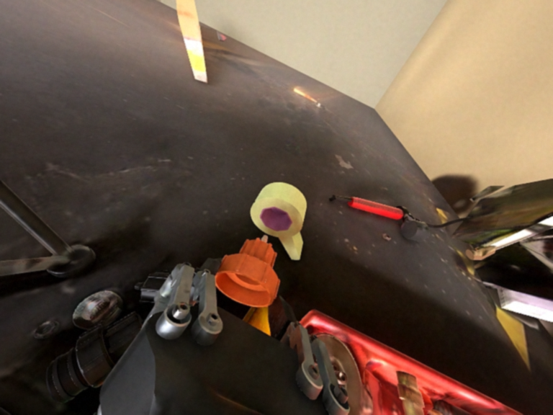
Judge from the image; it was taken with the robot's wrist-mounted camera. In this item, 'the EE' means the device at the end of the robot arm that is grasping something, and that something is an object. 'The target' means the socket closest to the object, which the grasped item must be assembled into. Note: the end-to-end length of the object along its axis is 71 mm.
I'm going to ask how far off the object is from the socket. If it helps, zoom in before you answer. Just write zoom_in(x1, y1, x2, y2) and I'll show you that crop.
zoom_in(180, 150, 330, 300)
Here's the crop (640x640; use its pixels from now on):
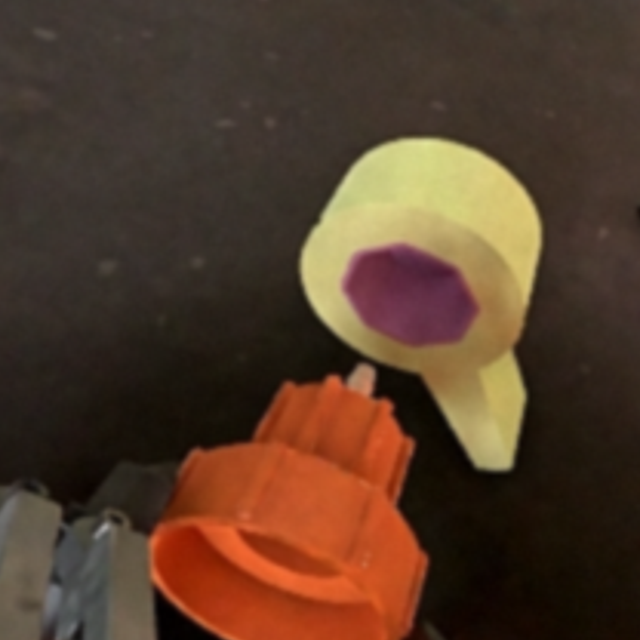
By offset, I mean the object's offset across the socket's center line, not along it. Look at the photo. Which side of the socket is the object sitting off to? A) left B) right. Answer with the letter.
A
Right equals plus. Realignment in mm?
3.5 mm
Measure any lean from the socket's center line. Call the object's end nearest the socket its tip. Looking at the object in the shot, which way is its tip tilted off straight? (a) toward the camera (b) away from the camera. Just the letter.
b
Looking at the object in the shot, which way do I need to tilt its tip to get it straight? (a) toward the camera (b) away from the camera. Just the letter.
a
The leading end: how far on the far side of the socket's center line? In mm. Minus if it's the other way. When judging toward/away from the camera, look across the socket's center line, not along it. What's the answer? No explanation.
4.9
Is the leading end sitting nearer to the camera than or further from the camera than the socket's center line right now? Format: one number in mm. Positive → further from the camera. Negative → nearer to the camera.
4.9
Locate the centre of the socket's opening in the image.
(408, 298)
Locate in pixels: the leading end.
(366, 371)
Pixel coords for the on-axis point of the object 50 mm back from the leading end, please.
(303, 517)
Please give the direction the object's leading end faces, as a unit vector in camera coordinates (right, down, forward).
[0.26, -0.57, 0.78]
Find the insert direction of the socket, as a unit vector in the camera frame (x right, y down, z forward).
[0.27, -0.63, 0.73]
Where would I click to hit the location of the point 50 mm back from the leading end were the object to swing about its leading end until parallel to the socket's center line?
(301, 524)
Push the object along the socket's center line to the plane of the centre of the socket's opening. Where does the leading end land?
(394, 303)
